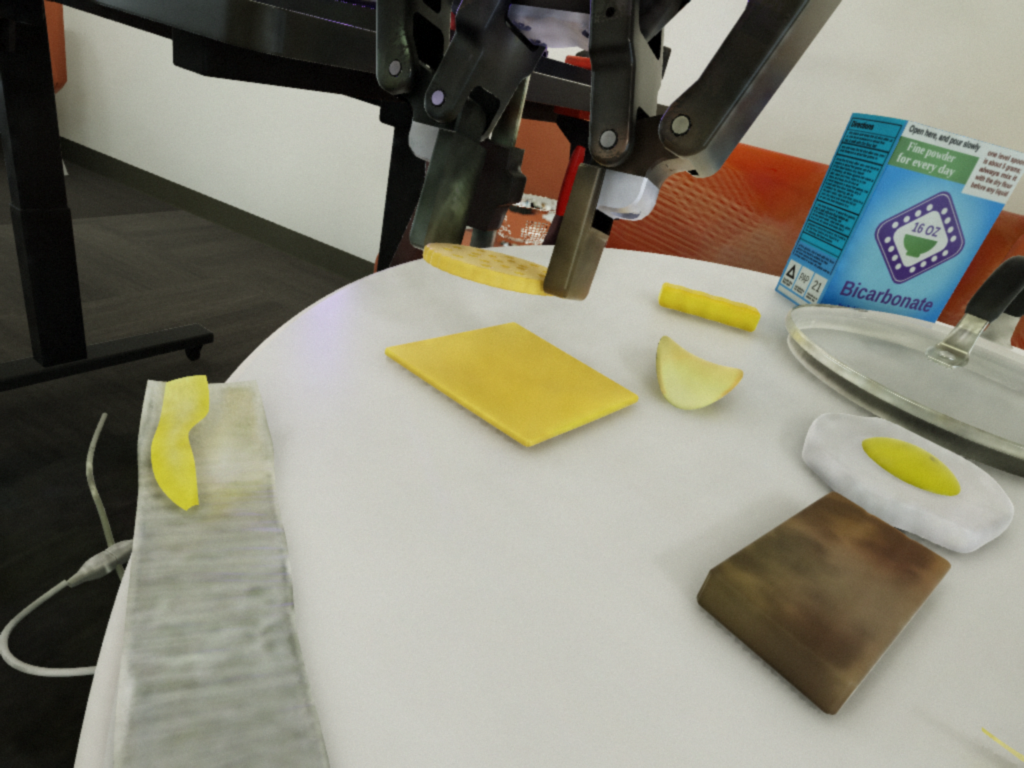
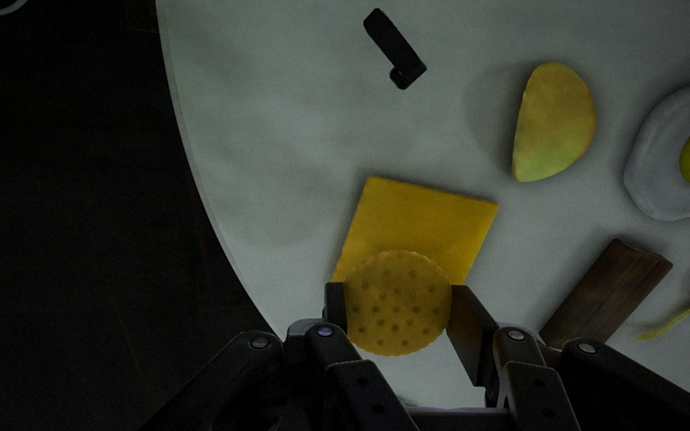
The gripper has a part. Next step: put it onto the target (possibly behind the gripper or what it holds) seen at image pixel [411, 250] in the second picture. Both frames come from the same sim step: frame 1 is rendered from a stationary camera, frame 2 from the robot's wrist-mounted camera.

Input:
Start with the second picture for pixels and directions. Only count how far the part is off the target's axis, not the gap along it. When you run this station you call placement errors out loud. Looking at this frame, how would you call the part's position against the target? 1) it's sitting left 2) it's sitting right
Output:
1
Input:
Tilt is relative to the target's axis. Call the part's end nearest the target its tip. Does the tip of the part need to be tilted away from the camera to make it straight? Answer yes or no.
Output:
no
